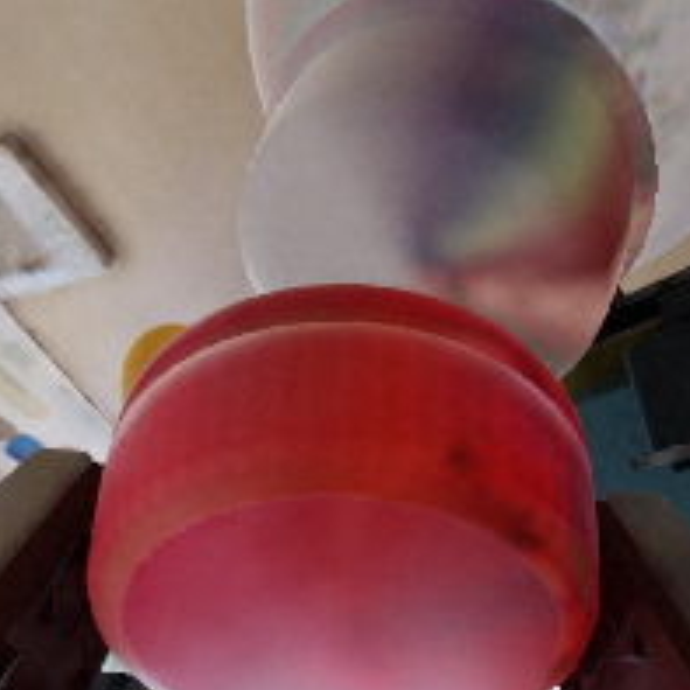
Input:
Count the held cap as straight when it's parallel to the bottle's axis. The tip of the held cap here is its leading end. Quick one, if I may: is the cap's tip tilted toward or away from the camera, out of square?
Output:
Away

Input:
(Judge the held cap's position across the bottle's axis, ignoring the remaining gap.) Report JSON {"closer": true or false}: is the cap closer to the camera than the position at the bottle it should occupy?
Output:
{"closer": false}

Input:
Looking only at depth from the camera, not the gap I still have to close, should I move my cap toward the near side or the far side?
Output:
Toward the near side.

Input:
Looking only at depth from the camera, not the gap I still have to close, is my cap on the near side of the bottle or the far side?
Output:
It's on the far side.

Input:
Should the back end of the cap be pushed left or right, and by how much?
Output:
Left, 13°

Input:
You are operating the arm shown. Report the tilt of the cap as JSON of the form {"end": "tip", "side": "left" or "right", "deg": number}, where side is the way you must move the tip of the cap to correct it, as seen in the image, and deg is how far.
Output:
{"end": "tip", "side": "right", "deg": 13}
